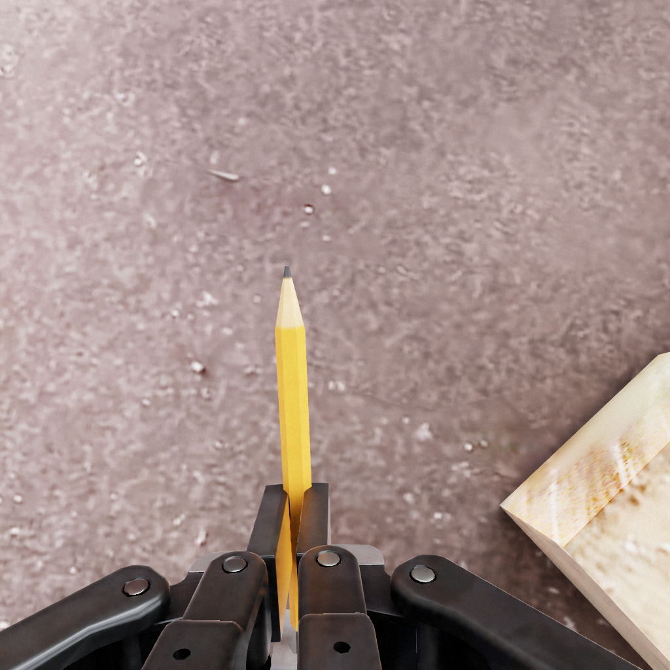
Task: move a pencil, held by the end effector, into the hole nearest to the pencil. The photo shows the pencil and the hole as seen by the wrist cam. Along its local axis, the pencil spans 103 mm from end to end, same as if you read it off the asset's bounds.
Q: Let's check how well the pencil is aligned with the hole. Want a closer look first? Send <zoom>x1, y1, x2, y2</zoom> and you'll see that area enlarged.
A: <zoom>240, 570, 340, 670</zoom>
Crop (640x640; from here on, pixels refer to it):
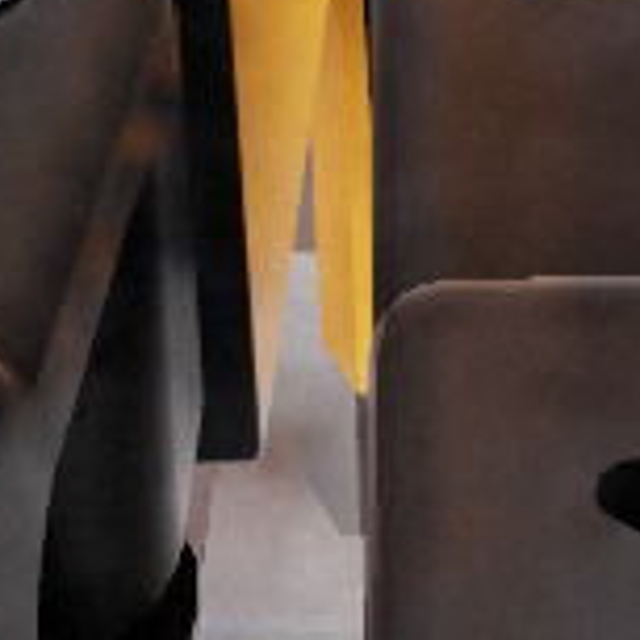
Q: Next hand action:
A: It's lined up and straight, so slide it straight in.
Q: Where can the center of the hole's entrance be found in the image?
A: (402, 458)
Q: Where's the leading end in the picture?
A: (407, 338)
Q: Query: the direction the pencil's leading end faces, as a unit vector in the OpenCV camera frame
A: [0.03, 0.98, 0.21]
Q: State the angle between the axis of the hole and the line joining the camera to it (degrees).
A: 47 degrees
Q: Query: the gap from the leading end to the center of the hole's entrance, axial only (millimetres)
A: 6.2 mm
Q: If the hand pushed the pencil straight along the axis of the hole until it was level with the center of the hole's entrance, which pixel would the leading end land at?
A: (410, 453)
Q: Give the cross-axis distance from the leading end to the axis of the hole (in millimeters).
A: 0.4 mm
